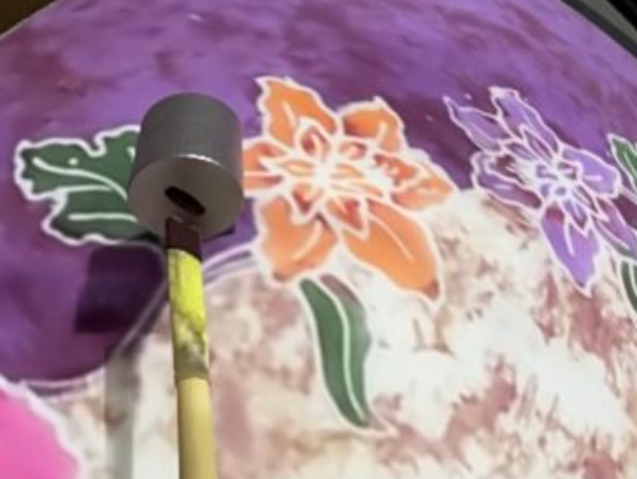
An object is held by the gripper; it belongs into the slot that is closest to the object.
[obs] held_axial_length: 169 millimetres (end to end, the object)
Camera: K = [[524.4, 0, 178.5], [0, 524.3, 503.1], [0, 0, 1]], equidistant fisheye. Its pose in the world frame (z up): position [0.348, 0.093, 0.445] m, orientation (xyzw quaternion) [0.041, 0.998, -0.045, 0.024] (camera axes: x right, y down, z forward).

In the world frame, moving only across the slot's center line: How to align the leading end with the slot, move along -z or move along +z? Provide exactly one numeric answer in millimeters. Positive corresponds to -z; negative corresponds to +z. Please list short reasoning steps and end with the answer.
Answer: Move right ≈ 0.2 mm, along [-0.98, 0.15, -0.09]
Move farther from the camera ≈ -6.0 mm, along [0.12, 0.19, -0.97]
z: 0.2 × -0.09 + -6.0 × -0.97 = 5.8 mm
So: -5.8
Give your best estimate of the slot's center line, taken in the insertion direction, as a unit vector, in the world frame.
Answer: [-0.13, -0.97, -0.21]
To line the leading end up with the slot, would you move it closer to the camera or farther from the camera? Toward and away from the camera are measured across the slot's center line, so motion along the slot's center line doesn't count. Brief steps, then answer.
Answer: Leading end at [182, 224], slot at [185, 201]
Gap along the axis ≈ 1.6 mm
Pushed straight in, it lands at [182, 219]
Its miss has a component of 18.6 px farther from the camera
Scale that way ≈ 3.13 px/mm
Offset = 18.6 / 3.13 = 5.9 mm
So: closer
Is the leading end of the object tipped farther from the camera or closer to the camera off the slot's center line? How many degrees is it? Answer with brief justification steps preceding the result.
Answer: If it were straight, the object would be seen about 43° from end-on
It's seen about 51° from end-on
Its tail end leans 51 - 43 = 8° farther from the camera, so its leading end points closer to the camera
So: 8 deg closer
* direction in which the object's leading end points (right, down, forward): [-0.05, -0.99, 0.16]
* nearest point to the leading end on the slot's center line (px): [184, 205]
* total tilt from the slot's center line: 10 deg
